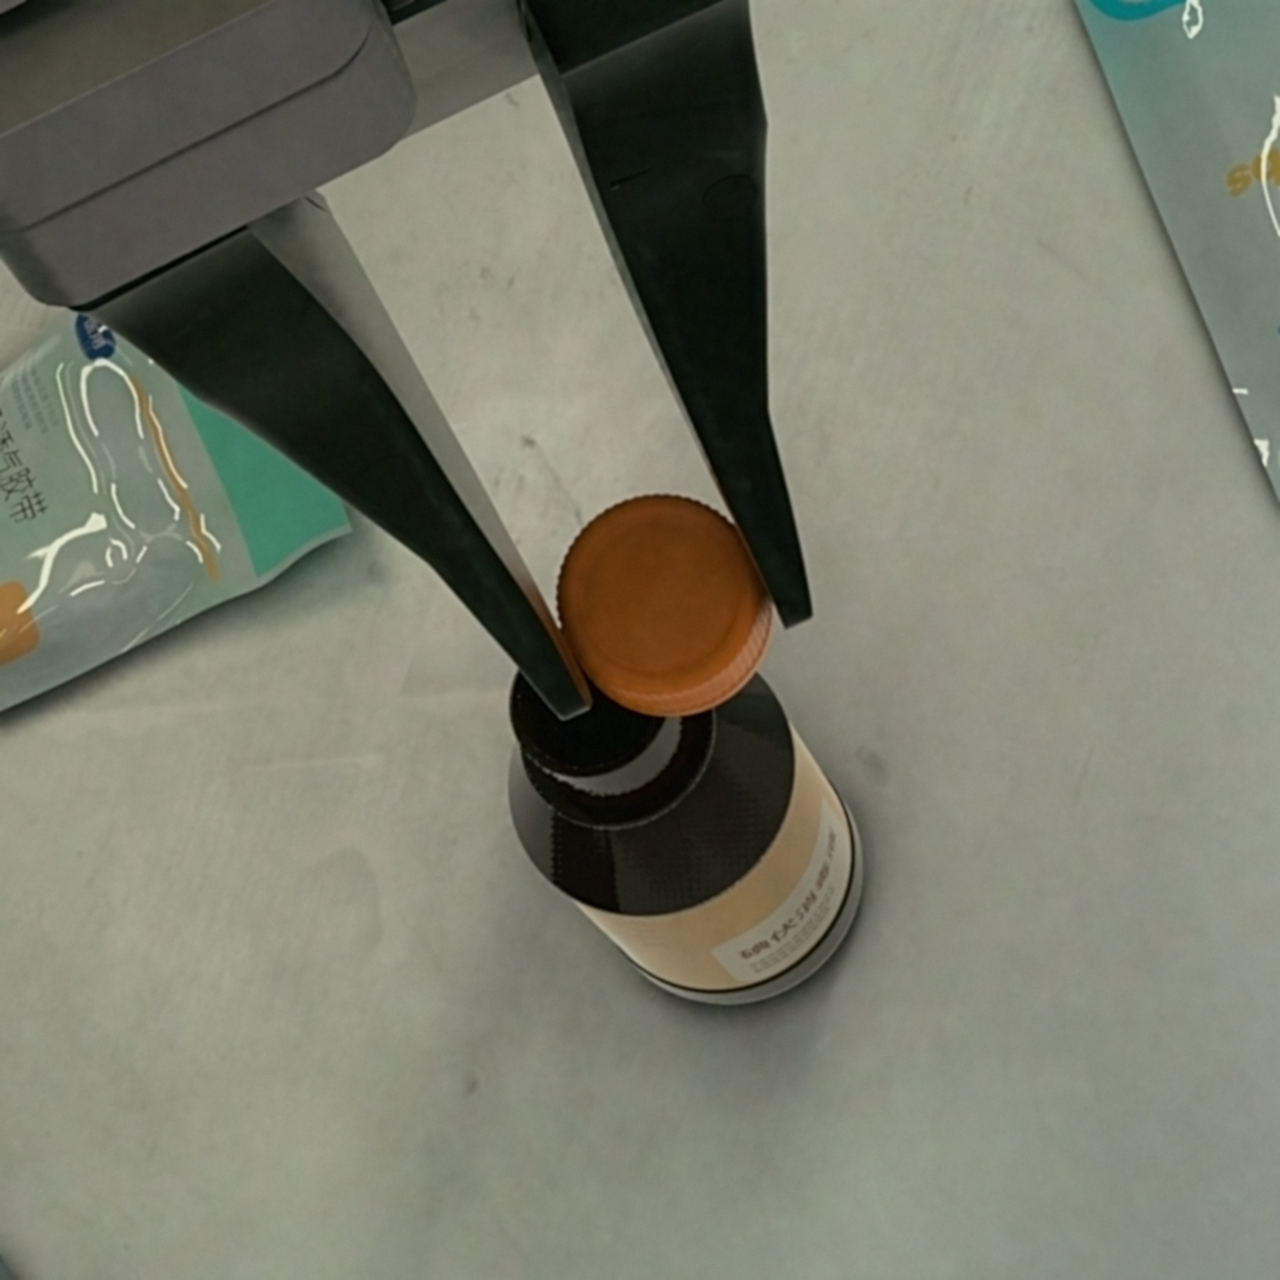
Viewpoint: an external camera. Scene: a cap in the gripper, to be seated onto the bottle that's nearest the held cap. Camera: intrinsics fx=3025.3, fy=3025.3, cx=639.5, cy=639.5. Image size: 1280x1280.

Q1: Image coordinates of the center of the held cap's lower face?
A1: (671, 614)

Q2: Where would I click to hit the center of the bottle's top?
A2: (588, 697)

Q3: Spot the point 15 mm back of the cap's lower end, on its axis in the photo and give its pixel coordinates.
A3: (658, 594)

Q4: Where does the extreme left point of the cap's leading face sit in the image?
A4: (570, 621)

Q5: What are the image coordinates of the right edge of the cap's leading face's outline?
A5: (774, 607)

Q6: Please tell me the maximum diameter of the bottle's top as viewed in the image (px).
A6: 169 px

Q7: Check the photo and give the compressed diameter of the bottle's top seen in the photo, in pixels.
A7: 152 px

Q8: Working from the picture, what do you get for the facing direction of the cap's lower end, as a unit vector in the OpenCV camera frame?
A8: [0.13, 0.18, 0.98]

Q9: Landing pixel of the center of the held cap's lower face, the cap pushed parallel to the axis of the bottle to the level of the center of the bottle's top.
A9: (676, 622)

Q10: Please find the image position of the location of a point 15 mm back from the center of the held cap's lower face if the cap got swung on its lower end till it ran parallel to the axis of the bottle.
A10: (645, 576)

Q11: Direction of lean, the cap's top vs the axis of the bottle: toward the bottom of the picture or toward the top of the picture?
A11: Down

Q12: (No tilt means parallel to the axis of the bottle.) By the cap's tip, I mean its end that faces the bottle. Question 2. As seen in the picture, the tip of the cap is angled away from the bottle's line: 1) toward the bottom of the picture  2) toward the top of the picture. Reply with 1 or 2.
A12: 2

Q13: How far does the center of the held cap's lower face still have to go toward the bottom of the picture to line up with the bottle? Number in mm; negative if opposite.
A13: +10

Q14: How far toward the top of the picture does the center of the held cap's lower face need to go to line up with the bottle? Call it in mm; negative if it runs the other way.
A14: -10

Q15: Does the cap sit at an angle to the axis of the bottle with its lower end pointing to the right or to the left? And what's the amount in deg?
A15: Left, 6.4°

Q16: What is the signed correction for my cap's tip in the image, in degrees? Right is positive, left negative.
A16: 6.4°

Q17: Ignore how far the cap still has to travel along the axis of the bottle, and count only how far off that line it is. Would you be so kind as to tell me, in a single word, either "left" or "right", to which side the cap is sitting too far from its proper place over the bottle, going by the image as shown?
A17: right
